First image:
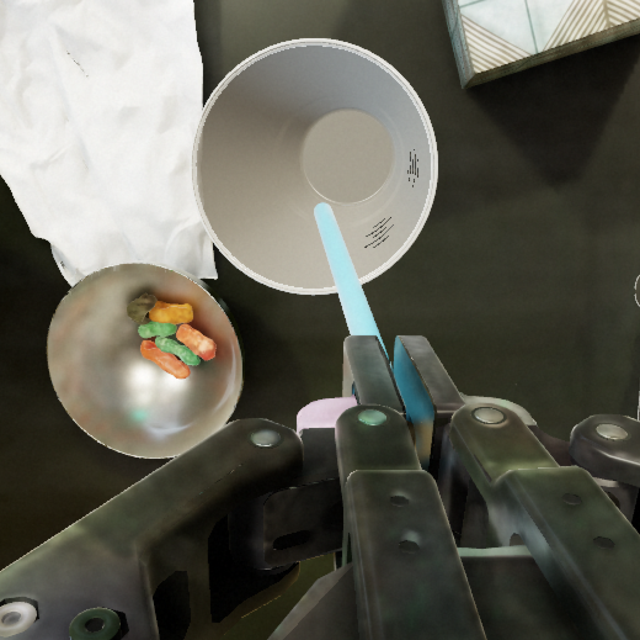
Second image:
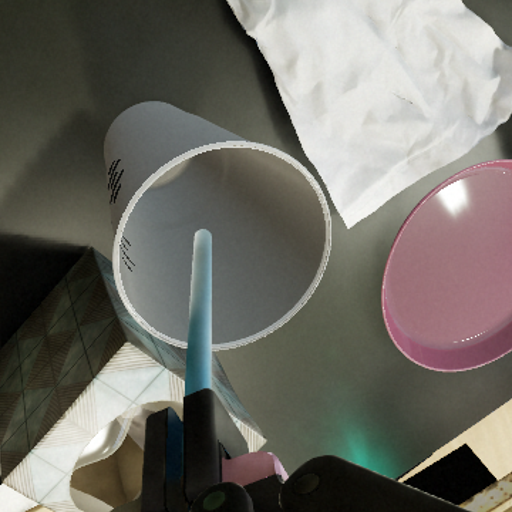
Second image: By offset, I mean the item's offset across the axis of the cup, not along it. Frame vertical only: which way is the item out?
Toward the top
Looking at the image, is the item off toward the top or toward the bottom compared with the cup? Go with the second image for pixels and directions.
It's off toward the top of the image.
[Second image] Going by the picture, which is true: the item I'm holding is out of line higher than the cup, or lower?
higher
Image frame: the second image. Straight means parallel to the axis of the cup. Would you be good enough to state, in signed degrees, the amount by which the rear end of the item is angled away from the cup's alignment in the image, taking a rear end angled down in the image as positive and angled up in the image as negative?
-4°
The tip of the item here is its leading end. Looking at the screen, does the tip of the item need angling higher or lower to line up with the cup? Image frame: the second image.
Higher
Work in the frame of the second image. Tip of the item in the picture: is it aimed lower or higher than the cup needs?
lower
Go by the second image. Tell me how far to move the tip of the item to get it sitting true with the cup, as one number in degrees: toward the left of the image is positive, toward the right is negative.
16°
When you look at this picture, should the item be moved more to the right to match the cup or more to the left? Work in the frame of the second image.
right
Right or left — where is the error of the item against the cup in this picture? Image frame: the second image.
Left
